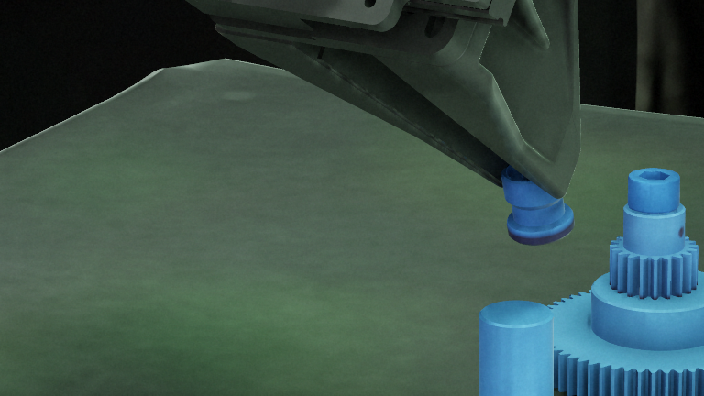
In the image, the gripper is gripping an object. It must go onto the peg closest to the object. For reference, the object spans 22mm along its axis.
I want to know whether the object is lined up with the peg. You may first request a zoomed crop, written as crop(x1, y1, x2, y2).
crop(440, 120, 660, 340)
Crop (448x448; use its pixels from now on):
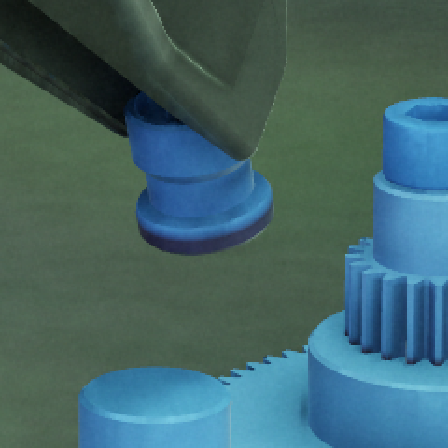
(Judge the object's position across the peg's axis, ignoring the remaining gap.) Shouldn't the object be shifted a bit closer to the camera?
Yes
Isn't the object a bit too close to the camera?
No
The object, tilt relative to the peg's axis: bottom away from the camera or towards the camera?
away
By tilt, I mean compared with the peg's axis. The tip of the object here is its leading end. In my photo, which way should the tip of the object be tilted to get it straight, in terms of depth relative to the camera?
Toward the camera
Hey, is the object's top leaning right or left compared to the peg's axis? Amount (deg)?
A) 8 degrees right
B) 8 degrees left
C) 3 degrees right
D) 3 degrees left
B
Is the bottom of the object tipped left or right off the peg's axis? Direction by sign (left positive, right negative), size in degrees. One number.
-8
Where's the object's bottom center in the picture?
x=207, y=222
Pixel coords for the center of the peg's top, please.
x=155, y=391
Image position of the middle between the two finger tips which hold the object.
x=204, y=93
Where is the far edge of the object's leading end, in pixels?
x=205, y=190
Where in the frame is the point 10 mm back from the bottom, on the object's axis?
x=193, y=139
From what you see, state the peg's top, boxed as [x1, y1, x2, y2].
[79, 365, 231, 419]
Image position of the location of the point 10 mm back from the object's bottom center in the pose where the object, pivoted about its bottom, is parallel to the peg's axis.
x=207, y=132
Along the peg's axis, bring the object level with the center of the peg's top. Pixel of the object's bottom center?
x=207, y=369
